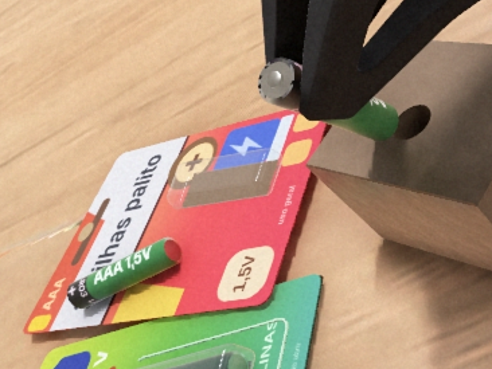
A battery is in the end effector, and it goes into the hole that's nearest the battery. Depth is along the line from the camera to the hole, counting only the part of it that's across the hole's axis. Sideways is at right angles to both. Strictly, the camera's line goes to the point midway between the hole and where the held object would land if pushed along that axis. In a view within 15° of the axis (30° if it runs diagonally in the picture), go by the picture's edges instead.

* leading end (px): (382, 122)
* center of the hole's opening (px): (411, 122)
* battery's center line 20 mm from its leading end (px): (339, 105)
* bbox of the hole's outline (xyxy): [392, 104, 430, 140]
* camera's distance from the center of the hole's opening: 21.0 cm
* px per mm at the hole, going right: 3.8
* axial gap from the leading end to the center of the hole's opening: 4.7 mm
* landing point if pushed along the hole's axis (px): (392, 133)
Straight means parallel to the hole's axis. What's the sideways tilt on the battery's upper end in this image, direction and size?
Left, 14°
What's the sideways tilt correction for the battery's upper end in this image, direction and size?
Right, 14°
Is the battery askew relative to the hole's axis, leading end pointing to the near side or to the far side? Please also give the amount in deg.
24° to the far side
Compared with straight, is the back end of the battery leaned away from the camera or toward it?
Toward the camera
